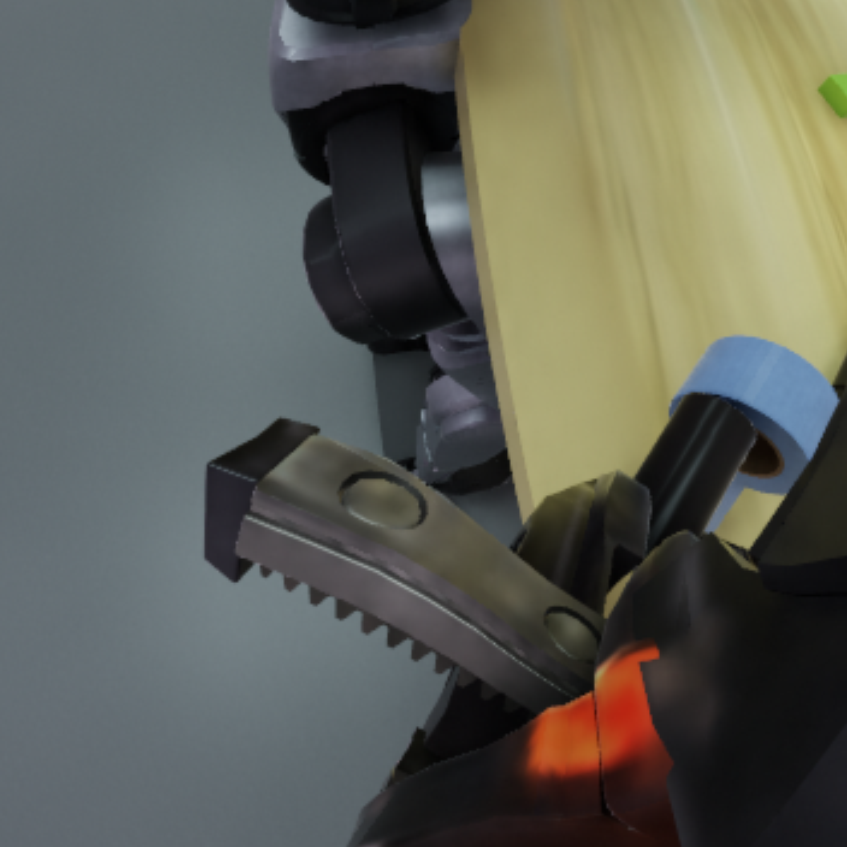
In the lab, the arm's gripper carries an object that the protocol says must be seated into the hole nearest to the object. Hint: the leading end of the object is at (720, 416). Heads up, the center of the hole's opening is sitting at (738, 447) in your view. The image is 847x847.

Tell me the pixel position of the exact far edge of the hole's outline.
(727, 463)
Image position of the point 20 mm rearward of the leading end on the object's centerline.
(675, 493)
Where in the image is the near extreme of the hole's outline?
(750, 428)
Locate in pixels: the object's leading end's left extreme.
(683, 396)
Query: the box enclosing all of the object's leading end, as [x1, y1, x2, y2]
[683, 390, 757, 441]
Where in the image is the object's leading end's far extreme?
(713, 430)
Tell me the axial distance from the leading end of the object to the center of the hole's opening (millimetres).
2.5 mm
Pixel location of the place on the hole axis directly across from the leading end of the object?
(733, 455)
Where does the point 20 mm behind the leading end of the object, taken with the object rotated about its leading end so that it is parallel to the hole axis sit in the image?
(676, 489)
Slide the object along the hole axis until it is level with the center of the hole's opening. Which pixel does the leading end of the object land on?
(725, 408)
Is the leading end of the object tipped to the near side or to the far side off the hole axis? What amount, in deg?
Near side, 7 deg
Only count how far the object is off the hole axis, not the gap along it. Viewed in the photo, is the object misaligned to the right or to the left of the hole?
Left
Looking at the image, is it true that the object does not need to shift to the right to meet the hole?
No
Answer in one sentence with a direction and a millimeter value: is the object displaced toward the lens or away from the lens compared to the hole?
It is displaced 12.6 mm toward the lens.
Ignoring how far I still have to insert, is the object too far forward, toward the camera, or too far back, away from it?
It's too far forward.
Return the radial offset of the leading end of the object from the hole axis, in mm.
14.5 mm
